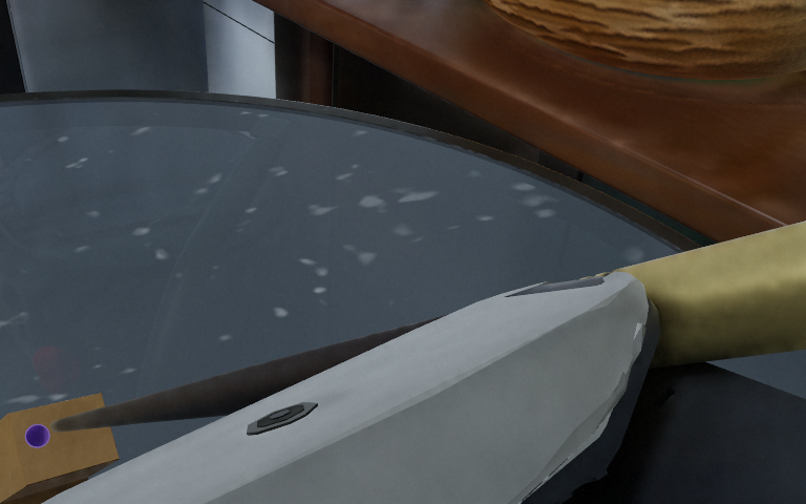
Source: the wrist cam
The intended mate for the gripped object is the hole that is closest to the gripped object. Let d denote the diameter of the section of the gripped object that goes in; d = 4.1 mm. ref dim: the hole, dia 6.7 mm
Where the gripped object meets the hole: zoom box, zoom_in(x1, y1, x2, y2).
zoom_in(0, 370, 130, 500)
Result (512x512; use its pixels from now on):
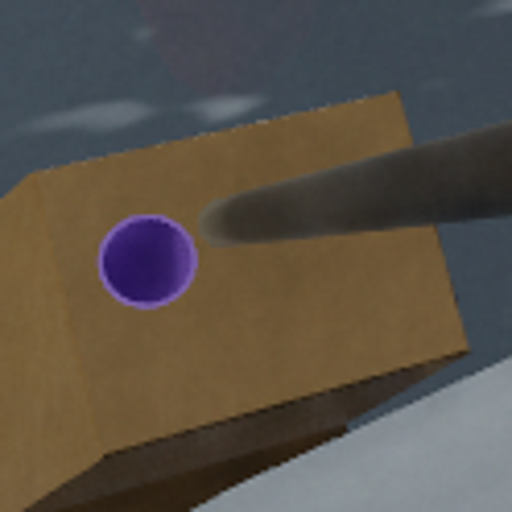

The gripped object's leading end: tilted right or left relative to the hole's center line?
Right

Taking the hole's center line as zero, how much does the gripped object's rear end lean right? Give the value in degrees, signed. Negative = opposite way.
-2

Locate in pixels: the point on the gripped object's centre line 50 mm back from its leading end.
(421, 185)

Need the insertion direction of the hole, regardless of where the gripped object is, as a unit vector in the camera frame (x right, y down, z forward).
[-0.63, 0.40, 0.66]

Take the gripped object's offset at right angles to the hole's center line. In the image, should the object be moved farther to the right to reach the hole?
Yes

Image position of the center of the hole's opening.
(147, 261)

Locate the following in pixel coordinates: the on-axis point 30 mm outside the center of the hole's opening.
(280, 160)

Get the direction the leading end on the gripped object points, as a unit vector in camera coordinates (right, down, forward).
[-0.59, 0.22, 0.78]

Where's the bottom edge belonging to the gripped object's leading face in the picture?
(213, 247)

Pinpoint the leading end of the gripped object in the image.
(220, 223)

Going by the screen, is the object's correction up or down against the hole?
The correction is up on the screen.

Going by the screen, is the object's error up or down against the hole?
The error is down on the screen.

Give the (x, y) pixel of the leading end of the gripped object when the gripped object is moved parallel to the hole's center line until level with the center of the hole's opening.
(115, 300)

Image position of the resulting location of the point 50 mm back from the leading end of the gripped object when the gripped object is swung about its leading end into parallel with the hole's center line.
(489, 22)

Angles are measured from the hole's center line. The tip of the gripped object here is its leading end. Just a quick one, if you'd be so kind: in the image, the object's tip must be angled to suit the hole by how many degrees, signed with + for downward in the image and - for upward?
+12°

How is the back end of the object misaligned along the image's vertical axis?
Tilted down

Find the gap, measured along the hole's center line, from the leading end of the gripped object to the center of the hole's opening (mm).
24 mm
